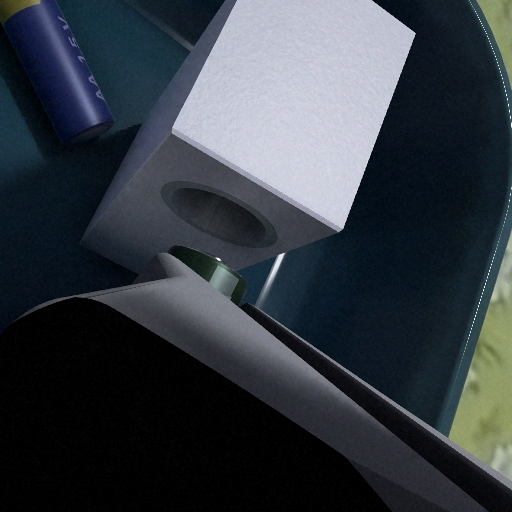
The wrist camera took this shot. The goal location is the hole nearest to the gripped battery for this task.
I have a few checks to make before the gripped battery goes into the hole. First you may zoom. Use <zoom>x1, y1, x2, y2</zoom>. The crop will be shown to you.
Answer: <zoom>140, 110, 350, 320</zoom>
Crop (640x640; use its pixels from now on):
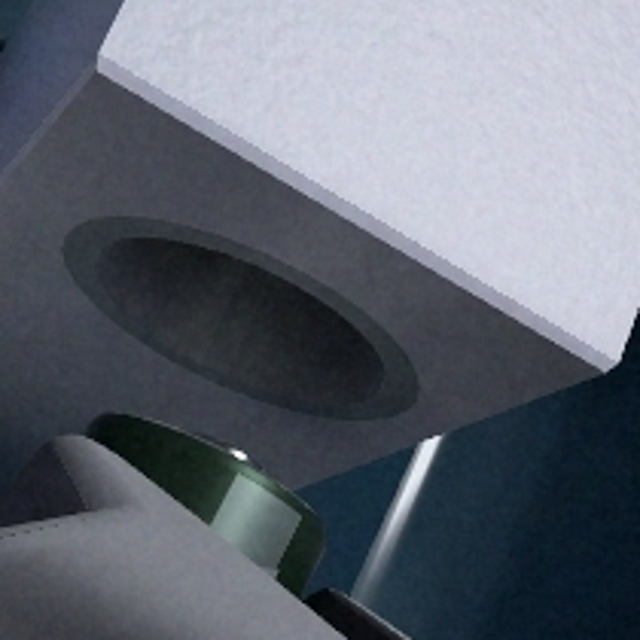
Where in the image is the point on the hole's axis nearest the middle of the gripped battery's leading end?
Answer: [190, 433]
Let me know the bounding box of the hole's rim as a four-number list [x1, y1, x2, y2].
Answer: [95, 238, 385, 404]
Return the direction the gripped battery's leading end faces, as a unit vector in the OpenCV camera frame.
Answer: [0.43, -0.86, 0.26]
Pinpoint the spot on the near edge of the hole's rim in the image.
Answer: [263, 268]
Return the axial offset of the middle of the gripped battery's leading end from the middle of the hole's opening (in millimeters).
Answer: 6.6 mm
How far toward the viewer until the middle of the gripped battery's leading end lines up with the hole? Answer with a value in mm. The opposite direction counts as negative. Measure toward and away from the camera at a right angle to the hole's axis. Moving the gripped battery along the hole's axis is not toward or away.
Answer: 0.3
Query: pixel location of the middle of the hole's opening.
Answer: [239, 325]
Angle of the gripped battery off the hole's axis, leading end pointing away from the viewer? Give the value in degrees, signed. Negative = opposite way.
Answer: -4.2
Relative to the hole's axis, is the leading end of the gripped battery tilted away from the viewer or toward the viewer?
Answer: toward
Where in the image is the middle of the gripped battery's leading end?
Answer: [225, 450]
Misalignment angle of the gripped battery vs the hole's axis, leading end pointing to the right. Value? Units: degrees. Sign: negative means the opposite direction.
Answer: 3.6
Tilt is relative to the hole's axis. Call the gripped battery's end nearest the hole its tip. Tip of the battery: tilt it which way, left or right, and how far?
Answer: 3.6° to the left
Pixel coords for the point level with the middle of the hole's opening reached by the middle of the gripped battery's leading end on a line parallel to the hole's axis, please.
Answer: [273, 343]
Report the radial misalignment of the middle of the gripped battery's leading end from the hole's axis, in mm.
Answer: 2.1 mm
